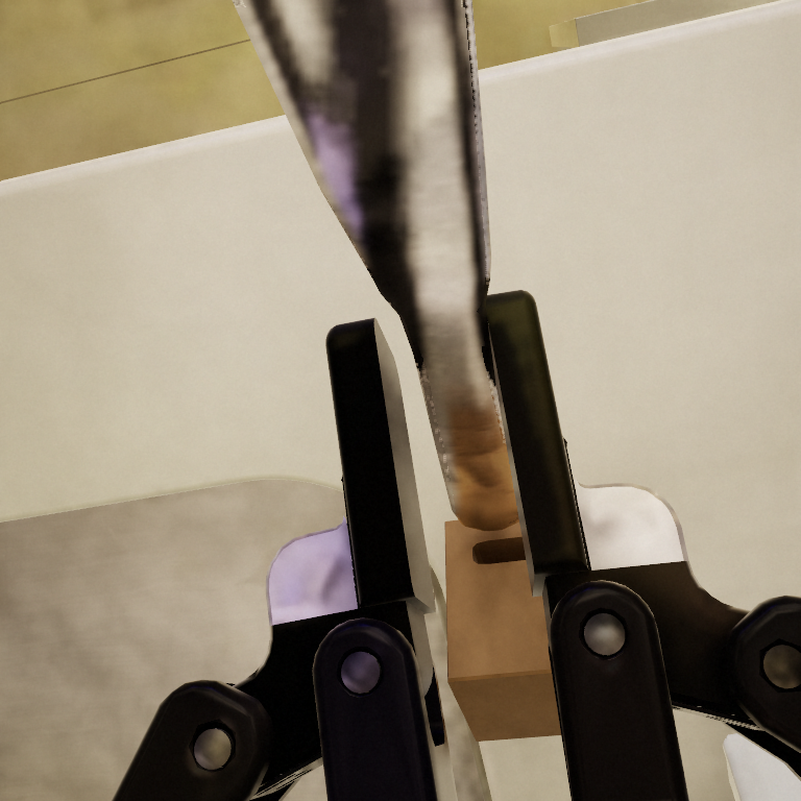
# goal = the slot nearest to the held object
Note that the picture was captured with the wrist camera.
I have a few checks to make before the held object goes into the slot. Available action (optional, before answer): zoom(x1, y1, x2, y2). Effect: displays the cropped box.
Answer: zoom(360, 350, 650, 640)
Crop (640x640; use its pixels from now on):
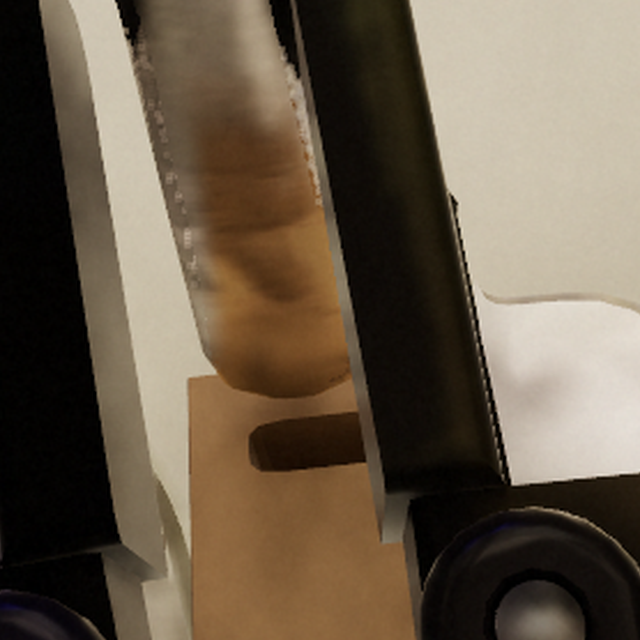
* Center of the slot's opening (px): (330, 440)
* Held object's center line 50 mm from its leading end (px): (258, 233)
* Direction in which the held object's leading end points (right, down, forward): [0.15, 0.37, 0.92]
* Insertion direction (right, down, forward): [0.24, 0.63, 0.74]
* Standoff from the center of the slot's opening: 4 mm
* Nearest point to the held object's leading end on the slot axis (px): (324, 420)
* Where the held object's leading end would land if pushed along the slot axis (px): (300, 403)

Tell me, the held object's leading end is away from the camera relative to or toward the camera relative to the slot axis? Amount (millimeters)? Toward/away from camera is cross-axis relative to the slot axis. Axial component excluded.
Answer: Away, 5 mm

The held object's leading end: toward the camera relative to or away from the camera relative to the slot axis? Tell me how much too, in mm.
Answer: Away, 5 mm

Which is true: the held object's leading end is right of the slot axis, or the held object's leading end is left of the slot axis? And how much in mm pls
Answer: Left, 2 mm

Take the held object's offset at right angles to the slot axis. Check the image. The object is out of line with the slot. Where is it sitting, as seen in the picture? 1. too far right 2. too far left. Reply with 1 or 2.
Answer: 2

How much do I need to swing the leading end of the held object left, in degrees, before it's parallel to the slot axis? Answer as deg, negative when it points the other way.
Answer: -1

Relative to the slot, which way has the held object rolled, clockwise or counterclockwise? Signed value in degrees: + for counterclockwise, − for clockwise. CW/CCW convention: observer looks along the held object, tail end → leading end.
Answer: 0

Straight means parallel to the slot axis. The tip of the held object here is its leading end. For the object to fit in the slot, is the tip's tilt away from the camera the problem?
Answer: Yes

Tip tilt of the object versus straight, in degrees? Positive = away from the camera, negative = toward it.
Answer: +19°
